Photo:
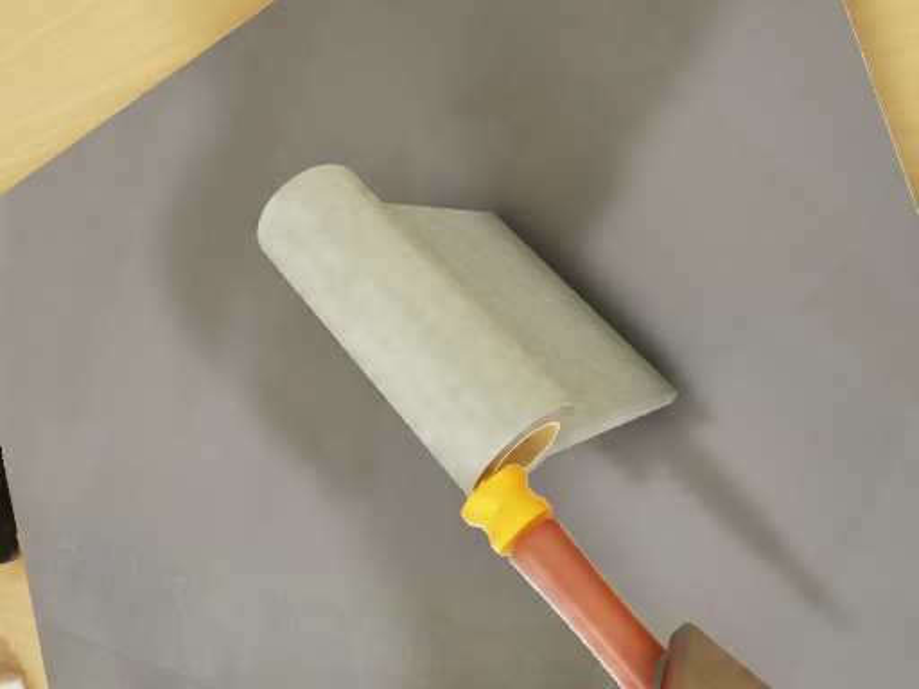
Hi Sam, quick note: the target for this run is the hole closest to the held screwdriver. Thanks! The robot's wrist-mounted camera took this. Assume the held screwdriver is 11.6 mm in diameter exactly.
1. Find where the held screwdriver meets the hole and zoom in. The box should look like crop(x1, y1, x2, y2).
crop(330, 349, 670, 689)
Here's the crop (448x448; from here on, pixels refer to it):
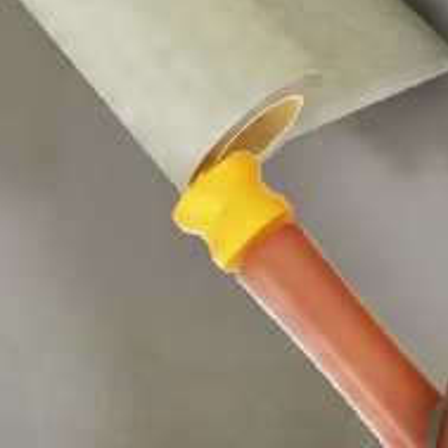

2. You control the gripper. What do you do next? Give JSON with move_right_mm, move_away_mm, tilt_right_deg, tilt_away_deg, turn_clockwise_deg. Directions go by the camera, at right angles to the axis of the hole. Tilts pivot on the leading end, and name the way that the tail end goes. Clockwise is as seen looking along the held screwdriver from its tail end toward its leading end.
{"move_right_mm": 7.6, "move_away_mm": 5.1, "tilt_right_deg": 0, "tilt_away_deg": -2, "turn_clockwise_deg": 0}
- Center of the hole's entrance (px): (257,138)
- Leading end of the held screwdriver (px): (208,181)
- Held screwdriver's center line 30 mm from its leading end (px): (392,394)
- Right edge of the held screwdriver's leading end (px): (245,147)
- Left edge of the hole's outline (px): (214,175)
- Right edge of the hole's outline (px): (298,100)
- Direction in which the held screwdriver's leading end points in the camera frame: [-0.63, -0.68, 0.37]
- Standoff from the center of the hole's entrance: 1.4 mm
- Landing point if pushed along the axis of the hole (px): (200,172)
